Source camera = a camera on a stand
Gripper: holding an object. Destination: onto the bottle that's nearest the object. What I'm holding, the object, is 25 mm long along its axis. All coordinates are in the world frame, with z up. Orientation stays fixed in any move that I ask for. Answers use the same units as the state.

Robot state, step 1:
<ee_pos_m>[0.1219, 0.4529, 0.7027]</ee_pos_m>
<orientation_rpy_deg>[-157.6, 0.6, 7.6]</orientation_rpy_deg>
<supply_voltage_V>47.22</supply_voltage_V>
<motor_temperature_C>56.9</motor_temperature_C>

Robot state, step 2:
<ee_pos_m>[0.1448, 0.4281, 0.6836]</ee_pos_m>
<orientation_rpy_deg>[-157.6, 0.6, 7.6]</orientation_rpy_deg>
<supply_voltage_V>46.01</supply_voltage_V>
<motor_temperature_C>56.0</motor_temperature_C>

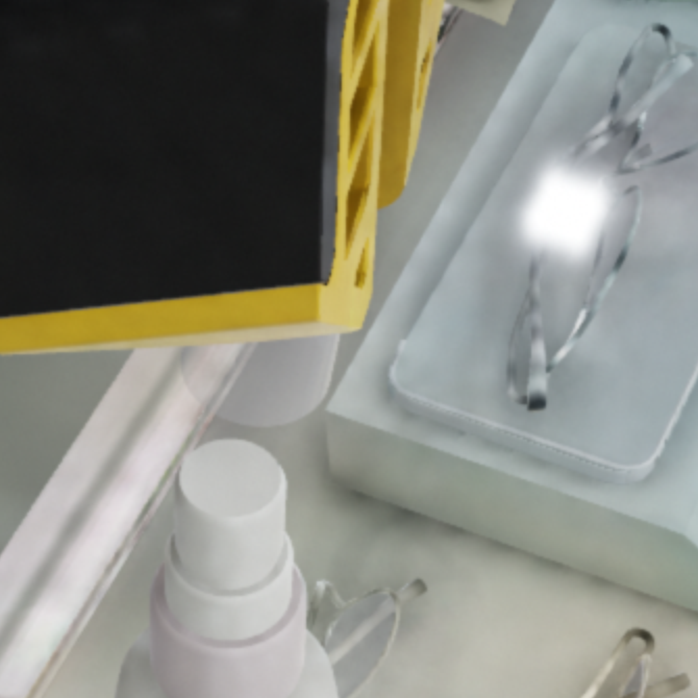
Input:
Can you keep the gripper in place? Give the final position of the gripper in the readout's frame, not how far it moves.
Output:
[0.1448, 0.4281, 0.6836]
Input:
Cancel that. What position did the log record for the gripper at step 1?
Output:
[0.1219, 0.4529, 0.7027]
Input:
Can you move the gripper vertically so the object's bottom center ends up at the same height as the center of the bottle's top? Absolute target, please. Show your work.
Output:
Now at [0.1448, 0.4281, 0.6836]
Move by [0.0000, 0.0000, -0.0158]
x: 0.1448 + 0.0000 = 0.1448
y: 0.4281 + 0.0000 = 0.4281
z: 0.6836 - 0.0158 = 0.6678
Answer: [0.1448, 0.4281, 0.6678]
